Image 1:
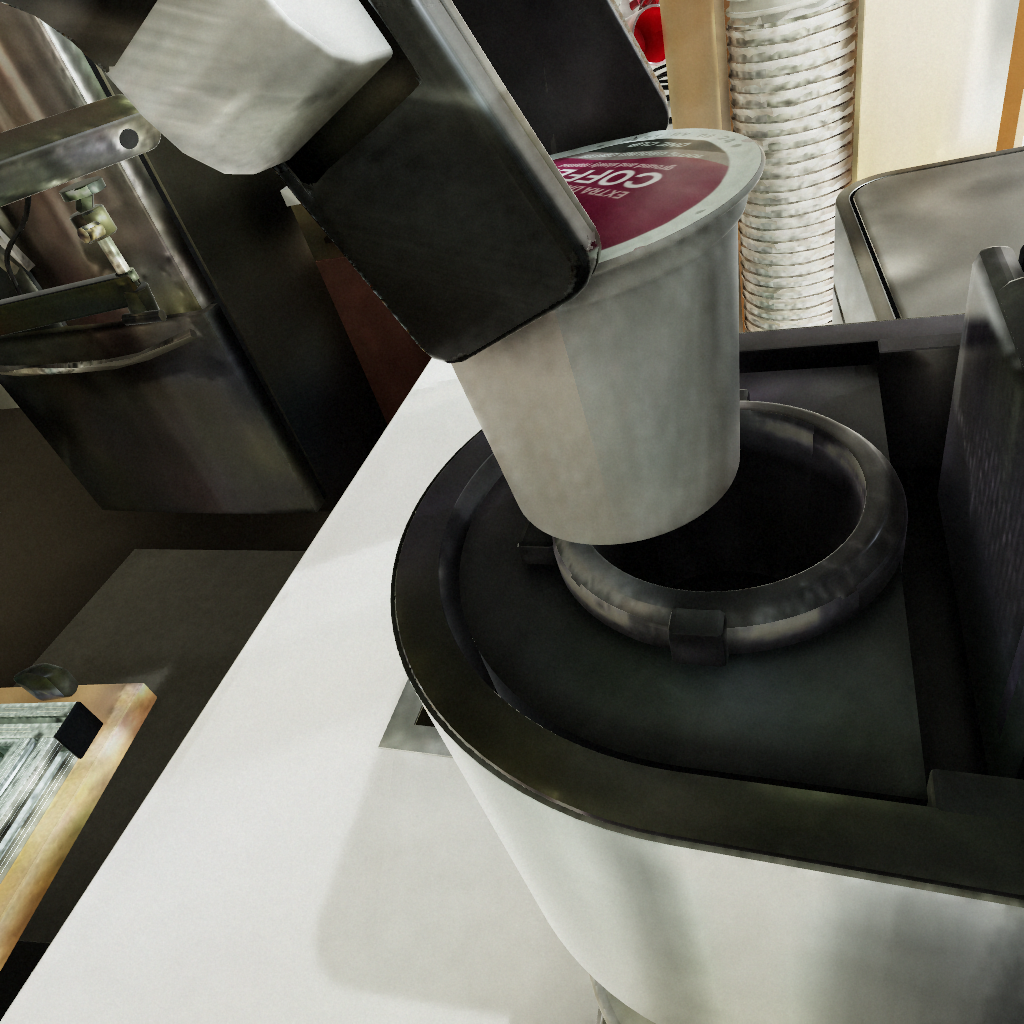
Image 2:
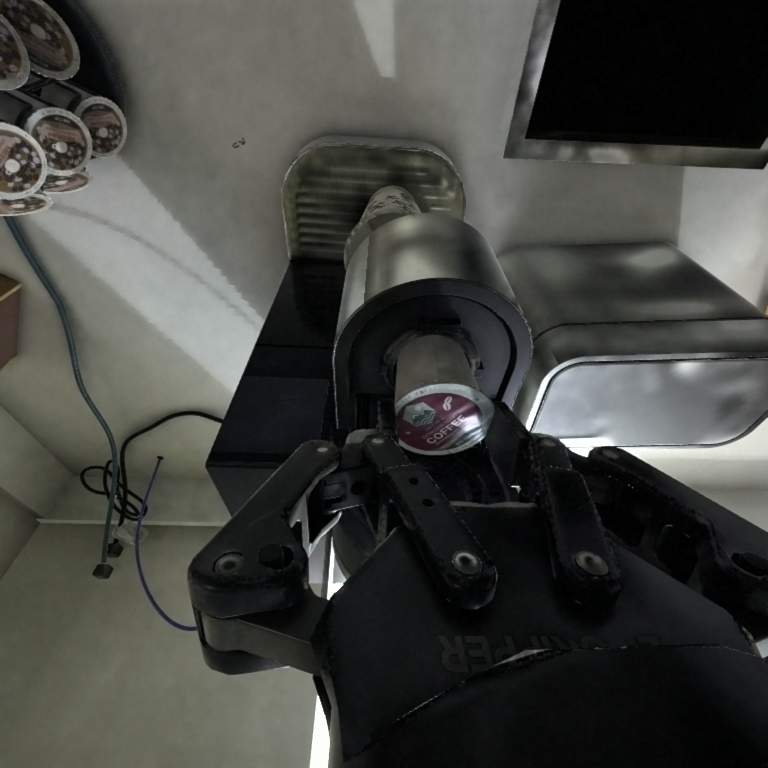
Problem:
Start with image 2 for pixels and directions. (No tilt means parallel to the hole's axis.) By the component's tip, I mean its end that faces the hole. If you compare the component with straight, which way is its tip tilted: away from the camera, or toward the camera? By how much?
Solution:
Away from the camera, 2 degrees

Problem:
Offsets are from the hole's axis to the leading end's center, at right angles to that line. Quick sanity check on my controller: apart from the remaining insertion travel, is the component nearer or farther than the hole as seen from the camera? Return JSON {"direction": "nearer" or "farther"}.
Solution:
{"direction": "nearer"}

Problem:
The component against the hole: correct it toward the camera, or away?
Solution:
away
